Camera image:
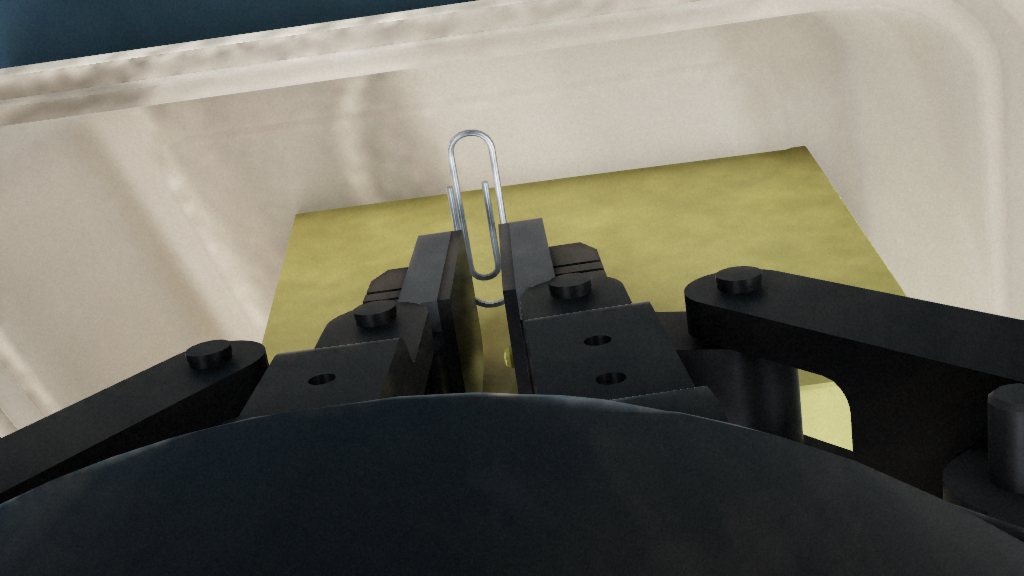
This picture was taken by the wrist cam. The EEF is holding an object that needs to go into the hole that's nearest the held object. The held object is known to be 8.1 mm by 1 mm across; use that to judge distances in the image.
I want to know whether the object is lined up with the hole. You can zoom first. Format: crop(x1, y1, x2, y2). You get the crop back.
crop(330, 120, 680, 470)
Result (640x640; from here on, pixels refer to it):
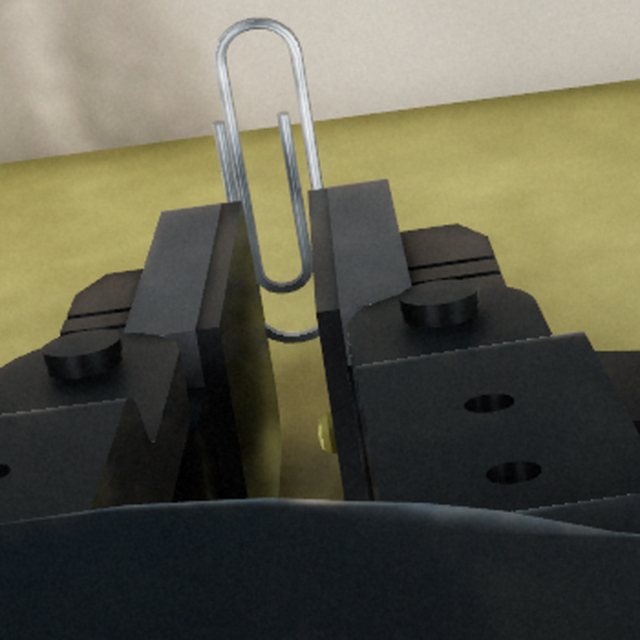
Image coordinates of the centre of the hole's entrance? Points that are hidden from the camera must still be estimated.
[395, 424]
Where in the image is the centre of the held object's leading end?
[300, 341]
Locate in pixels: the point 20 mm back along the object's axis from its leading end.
[265, 133]
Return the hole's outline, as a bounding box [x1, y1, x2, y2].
[316, 393, 477, 455]
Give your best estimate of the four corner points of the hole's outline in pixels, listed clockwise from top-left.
[316, 413], [469, 393], [477, 434], [319, 455]
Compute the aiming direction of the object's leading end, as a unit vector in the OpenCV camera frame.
[0.13, 0.85, 0.52]
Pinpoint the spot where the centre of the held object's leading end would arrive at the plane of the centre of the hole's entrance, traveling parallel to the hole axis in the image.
[312, 421]
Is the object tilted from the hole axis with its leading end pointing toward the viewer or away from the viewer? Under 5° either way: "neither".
neither
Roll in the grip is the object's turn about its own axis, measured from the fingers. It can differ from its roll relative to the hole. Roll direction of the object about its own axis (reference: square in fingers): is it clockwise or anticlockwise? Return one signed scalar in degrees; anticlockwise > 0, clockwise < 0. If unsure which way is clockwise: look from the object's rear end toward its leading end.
0
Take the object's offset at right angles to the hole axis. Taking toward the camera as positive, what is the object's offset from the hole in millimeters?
-2.3 mm
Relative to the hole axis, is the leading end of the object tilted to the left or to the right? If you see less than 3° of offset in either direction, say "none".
none
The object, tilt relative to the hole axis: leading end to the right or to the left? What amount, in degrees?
0°
